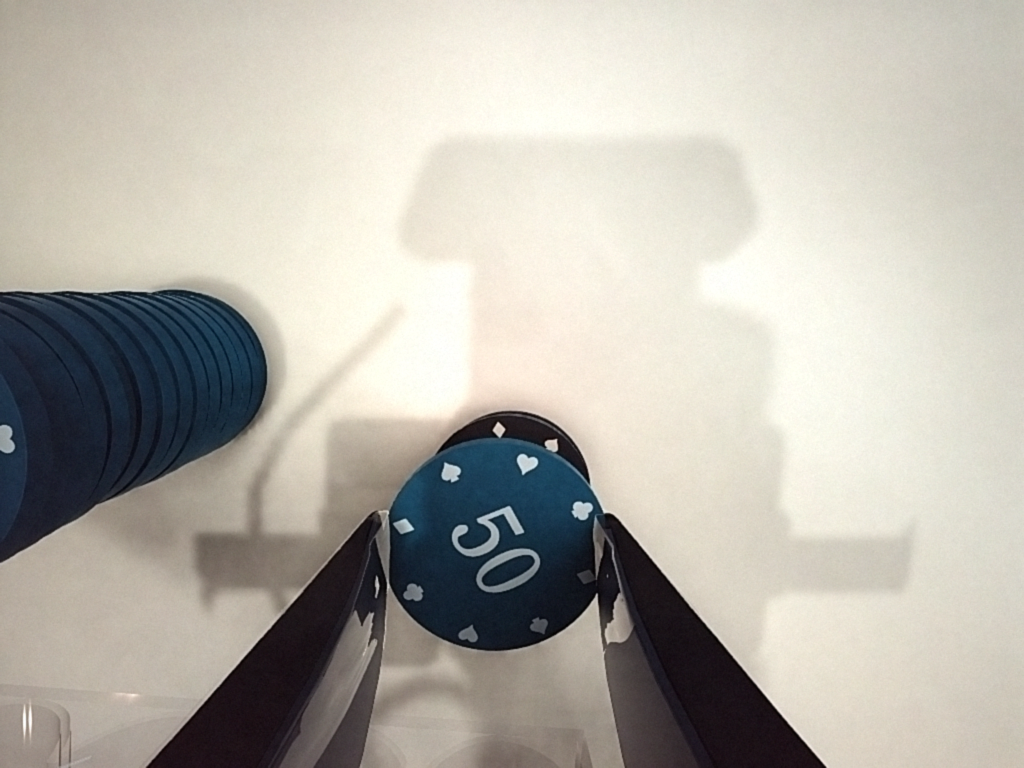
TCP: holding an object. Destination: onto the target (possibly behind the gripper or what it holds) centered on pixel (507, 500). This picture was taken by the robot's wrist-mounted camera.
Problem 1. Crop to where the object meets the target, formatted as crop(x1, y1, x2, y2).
crop(290, 320, 720, 750)
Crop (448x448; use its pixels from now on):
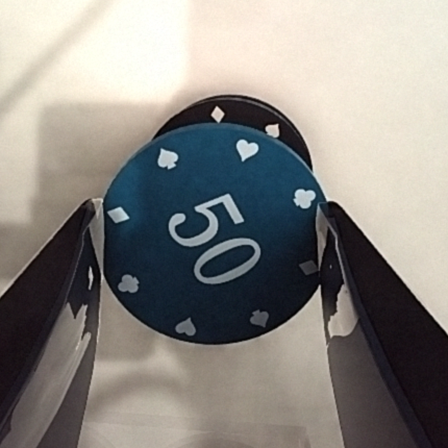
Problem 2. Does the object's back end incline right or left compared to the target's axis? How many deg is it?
Right, 1°
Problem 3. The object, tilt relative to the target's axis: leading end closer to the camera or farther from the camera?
Closer
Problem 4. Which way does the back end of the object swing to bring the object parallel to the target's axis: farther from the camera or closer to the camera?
Closer
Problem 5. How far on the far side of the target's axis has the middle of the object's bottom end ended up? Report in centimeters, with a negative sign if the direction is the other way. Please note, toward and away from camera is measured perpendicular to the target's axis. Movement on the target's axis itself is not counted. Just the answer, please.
0.02
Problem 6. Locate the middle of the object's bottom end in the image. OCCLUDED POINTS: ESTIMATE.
[215, 231]
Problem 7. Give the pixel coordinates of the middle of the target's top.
[226, 187]
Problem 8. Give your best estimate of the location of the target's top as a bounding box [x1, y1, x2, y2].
[137, 100, 314, 272]
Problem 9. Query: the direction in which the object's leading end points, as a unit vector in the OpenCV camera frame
[-0.02, -0.17, 0.98]
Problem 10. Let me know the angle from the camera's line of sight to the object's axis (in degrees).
31°
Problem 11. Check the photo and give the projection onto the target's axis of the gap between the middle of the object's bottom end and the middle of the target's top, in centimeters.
2.05 cm
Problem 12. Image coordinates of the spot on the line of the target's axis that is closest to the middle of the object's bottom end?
[225, 230]
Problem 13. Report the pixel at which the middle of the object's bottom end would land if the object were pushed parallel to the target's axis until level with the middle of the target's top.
[218, 188]
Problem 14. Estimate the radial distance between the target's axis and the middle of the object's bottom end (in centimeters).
0.17 cm
